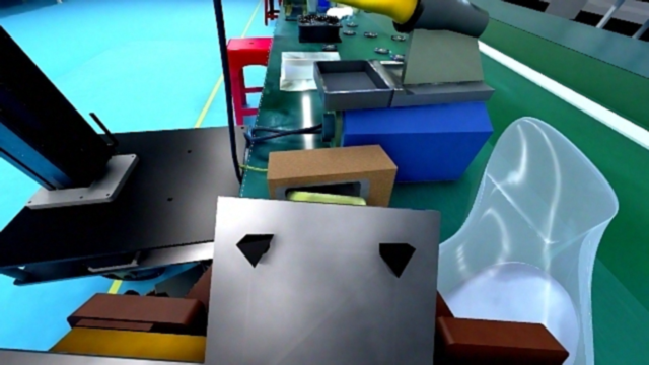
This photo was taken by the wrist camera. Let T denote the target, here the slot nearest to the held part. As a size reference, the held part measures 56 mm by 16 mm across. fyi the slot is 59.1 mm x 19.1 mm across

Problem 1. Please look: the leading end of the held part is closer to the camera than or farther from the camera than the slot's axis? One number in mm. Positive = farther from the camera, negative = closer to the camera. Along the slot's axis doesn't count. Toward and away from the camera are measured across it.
-2.3
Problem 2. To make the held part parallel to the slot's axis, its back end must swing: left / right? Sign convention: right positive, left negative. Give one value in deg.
12.7
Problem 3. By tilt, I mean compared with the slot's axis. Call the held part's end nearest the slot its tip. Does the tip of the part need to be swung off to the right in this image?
No.
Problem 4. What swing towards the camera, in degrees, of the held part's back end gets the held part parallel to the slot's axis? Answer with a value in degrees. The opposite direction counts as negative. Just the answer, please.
-3.0
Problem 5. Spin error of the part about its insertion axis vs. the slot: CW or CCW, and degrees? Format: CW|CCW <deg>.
CW 3.2
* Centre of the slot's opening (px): (323, 194)
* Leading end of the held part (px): (326, 200)
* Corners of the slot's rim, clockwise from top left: (284, 188), (361, 181), (359, 200), (287, 207)
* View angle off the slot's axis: 40.5 degrees
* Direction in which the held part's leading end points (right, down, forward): [0.07, -0.58, 0.81]
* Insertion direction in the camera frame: [-0.15, -0.59, 0.79]
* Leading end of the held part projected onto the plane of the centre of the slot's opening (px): (324, 192)
